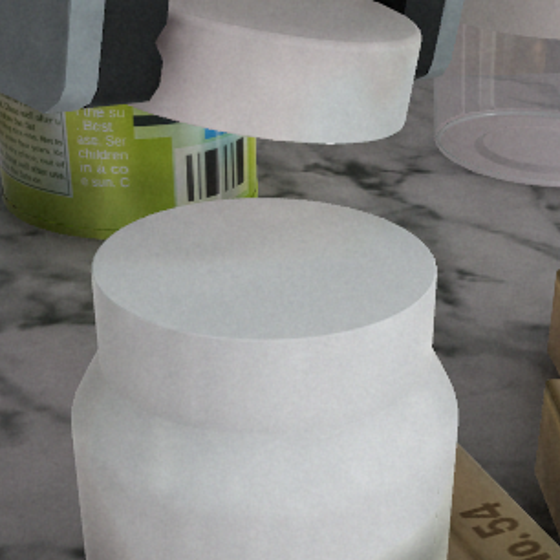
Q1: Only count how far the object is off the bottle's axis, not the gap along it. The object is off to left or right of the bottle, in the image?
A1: Left

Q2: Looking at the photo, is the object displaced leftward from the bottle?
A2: Yes

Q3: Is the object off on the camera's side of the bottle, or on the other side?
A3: the other side

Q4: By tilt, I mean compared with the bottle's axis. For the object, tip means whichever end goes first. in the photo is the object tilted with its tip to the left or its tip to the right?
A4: left

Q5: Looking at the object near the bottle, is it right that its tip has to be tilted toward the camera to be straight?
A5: No
